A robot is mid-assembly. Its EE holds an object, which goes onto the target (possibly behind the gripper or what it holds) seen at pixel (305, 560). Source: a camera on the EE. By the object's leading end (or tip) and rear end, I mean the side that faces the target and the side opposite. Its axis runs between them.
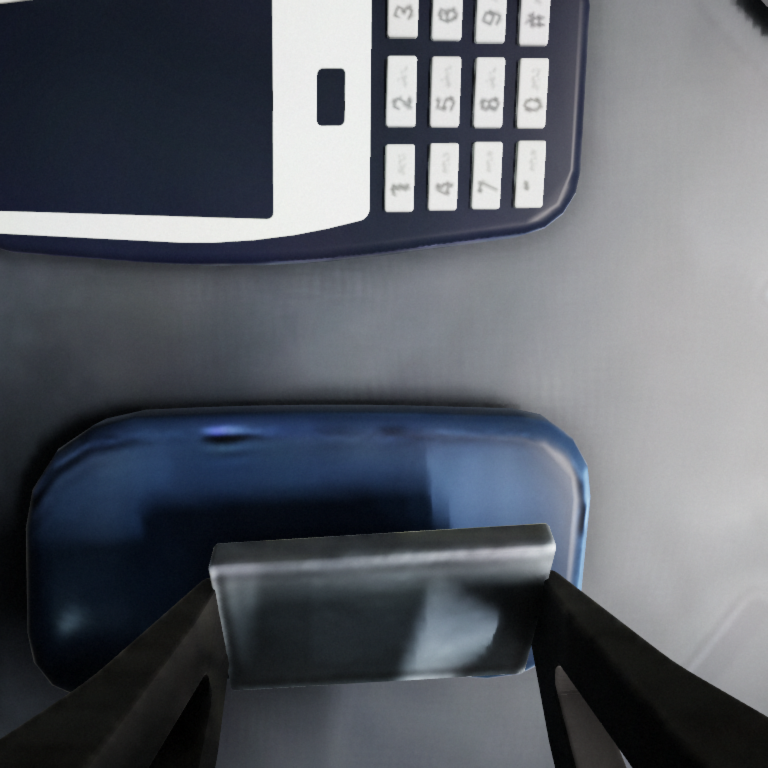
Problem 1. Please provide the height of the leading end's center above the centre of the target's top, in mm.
20
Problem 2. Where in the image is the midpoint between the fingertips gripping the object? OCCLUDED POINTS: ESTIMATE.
[380, 603]
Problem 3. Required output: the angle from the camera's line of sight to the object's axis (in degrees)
48
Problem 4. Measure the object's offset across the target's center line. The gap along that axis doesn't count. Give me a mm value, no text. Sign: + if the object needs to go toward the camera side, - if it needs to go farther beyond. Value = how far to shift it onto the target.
-4
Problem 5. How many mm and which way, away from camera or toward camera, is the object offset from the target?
4 mm toward the camera.
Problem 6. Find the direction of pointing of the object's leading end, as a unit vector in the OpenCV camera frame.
[-0.03, -0.51, 0.86]
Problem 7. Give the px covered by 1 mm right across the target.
5.1
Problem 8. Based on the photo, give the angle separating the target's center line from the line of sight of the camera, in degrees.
24
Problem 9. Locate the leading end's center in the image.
[382, 597]
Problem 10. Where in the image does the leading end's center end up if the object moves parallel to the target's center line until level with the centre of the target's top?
[381, 550]
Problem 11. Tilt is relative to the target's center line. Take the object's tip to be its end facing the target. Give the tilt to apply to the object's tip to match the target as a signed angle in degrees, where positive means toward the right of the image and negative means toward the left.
+4°
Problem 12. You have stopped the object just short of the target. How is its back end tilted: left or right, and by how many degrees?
Right, 4°
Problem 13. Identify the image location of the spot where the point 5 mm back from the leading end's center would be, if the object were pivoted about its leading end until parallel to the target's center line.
[382, 612]
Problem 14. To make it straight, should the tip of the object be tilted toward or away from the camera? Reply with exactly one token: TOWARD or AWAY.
AWAY
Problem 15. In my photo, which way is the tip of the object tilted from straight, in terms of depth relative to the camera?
Toward the camera
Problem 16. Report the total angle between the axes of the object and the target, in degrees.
22
